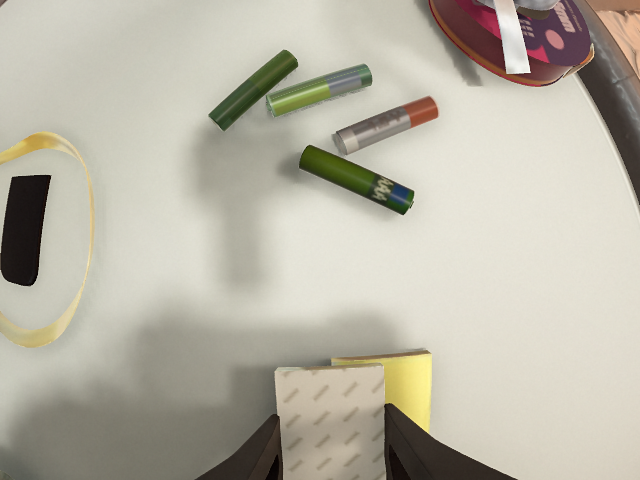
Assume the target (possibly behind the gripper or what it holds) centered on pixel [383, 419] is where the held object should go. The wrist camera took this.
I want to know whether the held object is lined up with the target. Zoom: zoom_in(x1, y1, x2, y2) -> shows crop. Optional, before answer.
zoom_in(160, 160, 480, 480)
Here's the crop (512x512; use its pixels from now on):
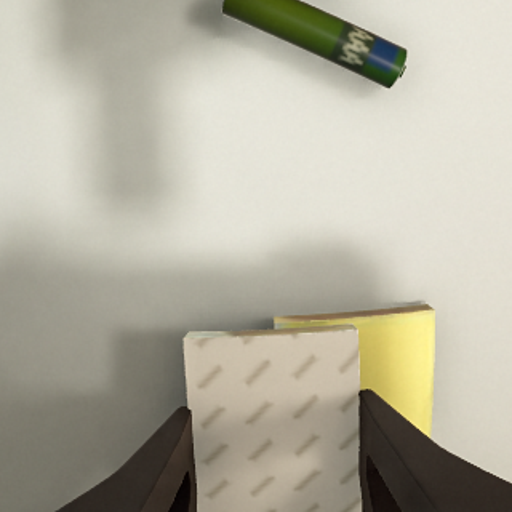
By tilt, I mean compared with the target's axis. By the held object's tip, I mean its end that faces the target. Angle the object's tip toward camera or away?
toward
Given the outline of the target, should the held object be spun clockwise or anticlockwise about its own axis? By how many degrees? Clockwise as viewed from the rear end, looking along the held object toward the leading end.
1° clockwise
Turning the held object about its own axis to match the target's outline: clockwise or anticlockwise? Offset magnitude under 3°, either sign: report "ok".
ok
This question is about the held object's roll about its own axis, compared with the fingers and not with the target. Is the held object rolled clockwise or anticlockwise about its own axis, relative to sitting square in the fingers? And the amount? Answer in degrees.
1° anticlockwise
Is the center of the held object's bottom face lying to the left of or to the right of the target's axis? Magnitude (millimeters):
19.1 mm left
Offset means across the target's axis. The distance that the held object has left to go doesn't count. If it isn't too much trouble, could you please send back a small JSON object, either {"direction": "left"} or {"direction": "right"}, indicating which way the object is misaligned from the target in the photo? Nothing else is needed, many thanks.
{"direction": "left"}
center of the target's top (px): [356, 414]
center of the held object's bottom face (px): [276, 433]
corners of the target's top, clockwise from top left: [273, 325], [435, 311], [427, 484], [280, 500]
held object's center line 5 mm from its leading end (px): [276, 441]
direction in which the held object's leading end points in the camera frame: [0.02, 0.21, 0.98]
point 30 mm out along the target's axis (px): [381, 480]
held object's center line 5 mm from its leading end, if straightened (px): [276, 443]
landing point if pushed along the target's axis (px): [275, 418]
